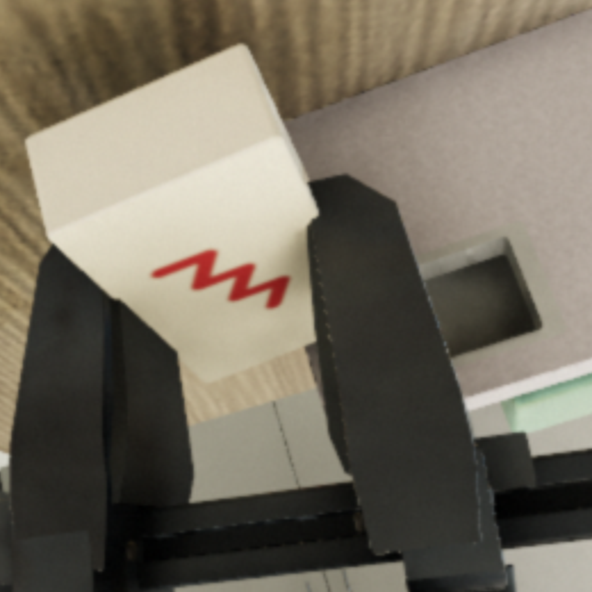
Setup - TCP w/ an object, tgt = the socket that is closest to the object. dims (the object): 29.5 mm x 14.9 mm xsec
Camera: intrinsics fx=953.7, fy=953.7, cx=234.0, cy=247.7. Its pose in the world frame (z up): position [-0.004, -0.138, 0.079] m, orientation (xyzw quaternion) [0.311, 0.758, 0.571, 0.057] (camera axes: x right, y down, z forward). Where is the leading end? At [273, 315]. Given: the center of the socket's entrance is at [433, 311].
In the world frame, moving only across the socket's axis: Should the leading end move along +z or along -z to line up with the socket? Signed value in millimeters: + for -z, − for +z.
-7.5
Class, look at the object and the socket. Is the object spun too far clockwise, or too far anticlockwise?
anticlockwise
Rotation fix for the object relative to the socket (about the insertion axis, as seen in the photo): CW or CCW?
CW
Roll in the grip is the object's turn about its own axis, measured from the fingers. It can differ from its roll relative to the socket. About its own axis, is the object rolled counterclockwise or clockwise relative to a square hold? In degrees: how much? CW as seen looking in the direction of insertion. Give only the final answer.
Counterclockwise, 13°
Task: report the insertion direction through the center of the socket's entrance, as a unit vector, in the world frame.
[0.32, 0.95, 0.00]
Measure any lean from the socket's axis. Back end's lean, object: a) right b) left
b
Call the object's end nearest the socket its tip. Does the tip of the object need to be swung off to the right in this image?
No.
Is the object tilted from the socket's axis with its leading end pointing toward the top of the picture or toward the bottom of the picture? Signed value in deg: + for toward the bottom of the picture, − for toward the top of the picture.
8
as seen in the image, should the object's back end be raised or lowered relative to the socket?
it should be lowered.
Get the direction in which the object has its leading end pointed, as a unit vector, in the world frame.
[0.33, 0.93, 0.14]
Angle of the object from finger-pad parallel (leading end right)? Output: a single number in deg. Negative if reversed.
0
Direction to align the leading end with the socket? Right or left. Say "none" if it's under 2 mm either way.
Right
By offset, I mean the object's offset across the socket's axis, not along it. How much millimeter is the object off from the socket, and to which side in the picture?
26.4 mm to the left
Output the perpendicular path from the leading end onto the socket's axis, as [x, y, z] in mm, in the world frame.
[-24.0, 8.2, 7.5]
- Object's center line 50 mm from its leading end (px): [177, 177]
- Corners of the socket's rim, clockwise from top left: [329, 295], [507, 235], [544, 328], [359, 387]
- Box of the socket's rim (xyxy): [329, 235, 544, 387]
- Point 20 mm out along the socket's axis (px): [426, 281]
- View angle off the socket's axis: 13°
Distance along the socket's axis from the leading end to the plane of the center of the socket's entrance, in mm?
Hard to tell when looking along the axis: roughly 0 to 15 mm. A side view would help.
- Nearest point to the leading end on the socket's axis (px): [432, 307]
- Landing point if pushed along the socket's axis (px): [277, 318]
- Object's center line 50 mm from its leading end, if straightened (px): [187, 227]
